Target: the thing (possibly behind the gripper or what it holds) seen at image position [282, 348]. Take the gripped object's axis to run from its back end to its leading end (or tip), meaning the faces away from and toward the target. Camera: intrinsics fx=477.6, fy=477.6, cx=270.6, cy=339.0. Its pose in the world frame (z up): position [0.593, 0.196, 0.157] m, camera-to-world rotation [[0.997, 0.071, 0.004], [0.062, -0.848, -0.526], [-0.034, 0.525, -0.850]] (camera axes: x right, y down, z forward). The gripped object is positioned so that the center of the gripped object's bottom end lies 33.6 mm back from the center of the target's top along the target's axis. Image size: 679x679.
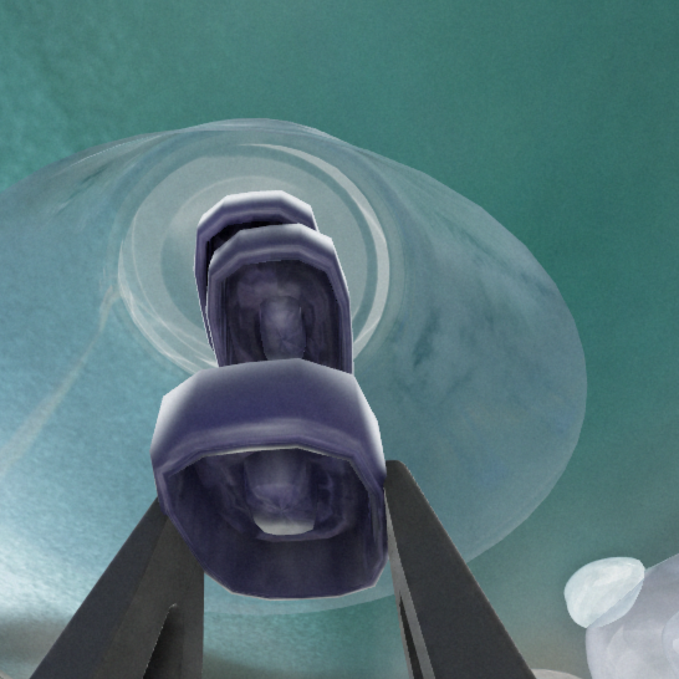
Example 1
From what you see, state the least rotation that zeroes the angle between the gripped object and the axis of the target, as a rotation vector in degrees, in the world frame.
[-10, -1, 0]

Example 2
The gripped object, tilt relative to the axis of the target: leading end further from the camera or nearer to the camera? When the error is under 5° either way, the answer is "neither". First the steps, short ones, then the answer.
If it were straight, the gripped object would be seen about 46° from end-on
It's seen about 56° from end-on
Its back end leans 56 - 46 = 10° further from the camera, so its leading end points nearer to the camera
Final answer: nearer

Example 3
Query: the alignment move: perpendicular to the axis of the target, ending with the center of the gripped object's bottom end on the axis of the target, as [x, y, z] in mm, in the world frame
[-0.5, 0.4, 0.0]

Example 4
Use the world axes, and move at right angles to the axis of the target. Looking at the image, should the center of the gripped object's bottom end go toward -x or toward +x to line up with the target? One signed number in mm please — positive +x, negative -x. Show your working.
Move to the right ≈ -0.5 mm, along [1.00, 0.06, 0.00]
Move further from the camera ≈ -0.4 mm, along [0.06, -1.00, 0.00]
x: -0.5 × 1.0 + -0.4 × 0.06 = -0.5 mm
Final answer: -0.5

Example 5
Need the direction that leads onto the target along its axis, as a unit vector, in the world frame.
[0.00, 0.00, -1.00]

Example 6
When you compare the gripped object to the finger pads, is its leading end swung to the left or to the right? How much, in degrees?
1° right

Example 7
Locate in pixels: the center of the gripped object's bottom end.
[282, 460]

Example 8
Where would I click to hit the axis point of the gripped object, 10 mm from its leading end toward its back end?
[281, 517]

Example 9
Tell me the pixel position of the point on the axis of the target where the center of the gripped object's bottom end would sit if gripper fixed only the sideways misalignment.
[279, 458]

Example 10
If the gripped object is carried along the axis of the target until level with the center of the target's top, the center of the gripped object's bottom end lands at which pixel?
[284, 350]
